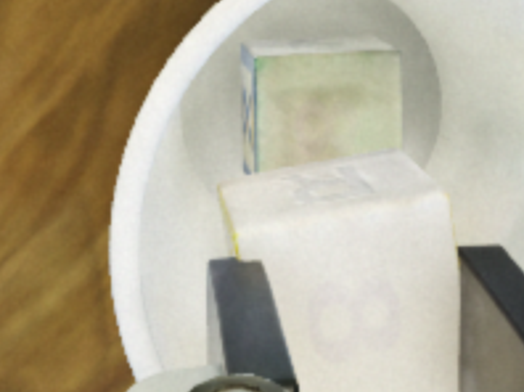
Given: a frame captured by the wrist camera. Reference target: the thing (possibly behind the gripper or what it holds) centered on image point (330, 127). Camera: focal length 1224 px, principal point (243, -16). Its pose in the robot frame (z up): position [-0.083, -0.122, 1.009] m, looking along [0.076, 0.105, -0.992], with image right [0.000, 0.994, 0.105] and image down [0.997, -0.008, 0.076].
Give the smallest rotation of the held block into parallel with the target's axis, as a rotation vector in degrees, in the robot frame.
[0, -1, 0]

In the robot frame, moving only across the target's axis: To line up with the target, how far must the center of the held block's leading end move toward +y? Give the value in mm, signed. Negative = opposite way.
10.5

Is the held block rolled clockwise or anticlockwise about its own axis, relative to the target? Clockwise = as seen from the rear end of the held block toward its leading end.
anticlockwise

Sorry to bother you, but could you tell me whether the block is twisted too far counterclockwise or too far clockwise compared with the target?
Counterclockwise

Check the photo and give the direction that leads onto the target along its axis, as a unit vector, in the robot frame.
[0.00, 0.00, -1.00]

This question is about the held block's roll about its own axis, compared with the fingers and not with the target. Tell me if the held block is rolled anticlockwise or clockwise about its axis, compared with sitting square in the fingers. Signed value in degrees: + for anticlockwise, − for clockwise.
8

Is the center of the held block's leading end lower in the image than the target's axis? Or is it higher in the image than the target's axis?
lower

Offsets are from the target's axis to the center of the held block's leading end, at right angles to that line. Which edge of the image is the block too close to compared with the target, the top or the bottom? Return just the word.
bottom

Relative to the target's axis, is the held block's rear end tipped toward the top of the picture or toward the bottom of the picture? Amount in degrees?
down, 1 deg

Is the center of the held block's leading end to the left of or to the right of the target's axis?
left

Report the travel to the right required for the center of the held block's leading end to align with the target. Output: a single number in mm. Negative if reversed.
10.5

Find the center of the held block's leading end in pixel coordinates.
(322, 252)

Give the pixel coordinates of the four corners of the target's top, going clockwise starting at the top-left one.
(253, 55), (403, 49), (405, 197), (257, 205)

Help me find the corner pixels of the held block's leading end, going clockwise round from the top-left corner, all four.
(215, 179), (400, 144), (427, 324), (245, 360)

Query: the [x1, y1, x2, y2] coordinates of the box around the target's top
[253, 49, 405, 205]

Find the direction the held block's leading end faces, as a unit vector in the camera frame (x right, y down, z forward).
[-0.10, -0.09, 0.99]

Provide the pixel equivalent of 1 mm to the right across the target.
5.0

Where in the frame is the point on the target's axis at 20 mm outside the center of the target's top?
(349, 148)

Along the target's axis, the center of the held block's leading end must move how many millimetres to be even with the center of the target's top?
Unclear from nearly end-on: roughly 33 to 58 mm. A look from the side would settle it.

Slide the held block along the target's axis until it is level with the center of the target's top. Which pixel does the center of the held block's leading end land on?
(278, 175)

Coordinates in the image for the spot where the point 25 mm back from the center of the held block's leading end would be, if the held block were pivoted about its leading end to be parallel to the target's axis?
(353, 306)
